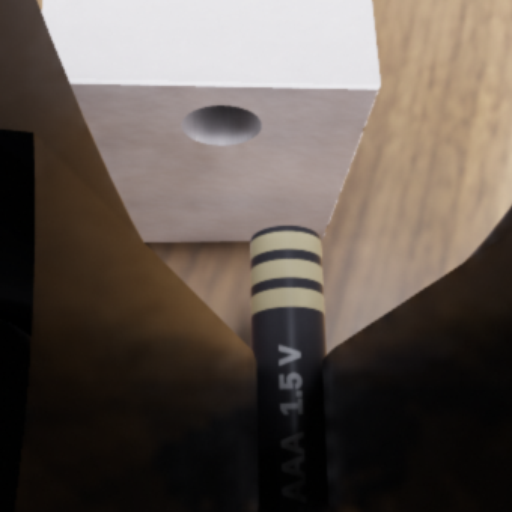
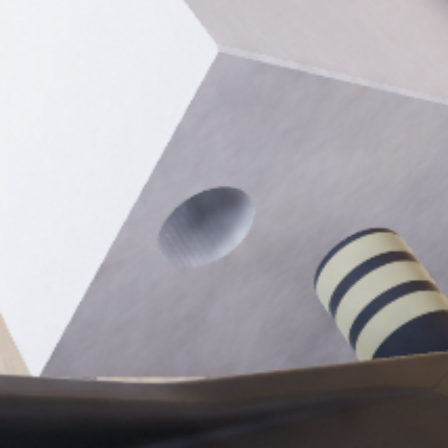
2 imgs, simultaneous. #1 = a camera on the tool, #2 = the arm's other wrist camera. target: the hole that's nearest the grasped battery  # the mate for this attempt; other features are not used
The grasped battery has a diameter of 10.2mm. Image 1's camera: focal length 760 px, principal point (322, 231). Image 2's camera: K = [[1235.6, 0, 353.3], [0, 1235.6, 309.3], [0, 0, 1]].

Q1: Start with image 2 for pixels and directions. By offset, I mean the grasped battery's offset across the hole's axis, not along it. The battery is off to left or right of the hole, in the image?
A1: Right

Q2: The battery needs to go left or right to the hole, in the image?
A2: Left

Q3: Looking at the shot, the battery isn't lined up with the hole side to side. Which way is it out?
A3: Right

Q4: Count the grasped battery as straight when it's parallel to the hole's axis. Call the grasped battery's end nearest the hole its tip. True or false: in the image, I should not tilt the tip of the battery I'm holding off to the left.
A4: False

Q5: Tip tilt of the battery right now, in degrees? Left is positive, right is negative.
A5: -1.6°
